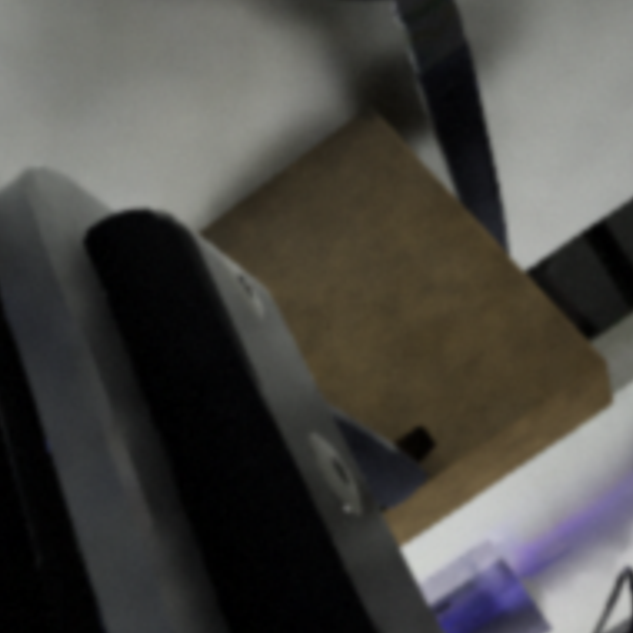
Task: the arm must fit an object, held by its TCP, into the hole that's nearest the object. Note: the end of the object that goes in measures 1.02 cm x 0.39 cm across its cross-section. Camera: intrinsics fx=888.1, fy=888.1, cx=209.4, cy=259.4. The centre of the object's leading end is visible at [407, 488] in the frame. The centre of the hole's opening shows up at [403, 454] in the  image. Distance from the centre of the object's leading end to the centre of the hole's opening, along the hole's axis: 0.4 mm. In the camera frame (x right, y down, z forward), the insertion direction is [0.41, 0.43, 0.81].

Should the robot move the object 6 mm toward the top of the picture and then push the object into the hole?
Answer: No. Swing the object's rear end 4° to the right and 4° toward the top of the picture, pivoting on its leading end. Roll it 5° clockwise, as seen from its rear end. Then make that move, and guide it straight in.
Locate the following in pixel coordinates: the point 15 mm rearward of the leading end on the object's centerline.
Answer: [380, 475]
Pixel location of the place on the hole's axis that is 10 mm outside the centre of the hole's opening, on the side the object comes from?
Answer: [389, 440]
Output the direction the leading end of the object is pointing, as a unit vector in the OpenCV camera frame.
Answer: [0.48, 0.34, 0.81]
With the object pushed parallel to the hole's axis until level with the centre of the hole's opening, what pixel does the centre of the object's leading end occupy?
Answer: [408, 488]
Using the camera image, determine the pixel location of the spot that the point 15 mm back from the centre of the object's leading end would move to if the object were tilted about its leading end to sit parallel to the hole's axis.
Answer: [386, 467]
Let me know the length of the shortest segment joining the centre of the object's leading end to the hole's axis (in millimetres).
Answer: 6 mm
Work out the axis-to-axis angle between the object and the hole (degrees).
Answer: 6°
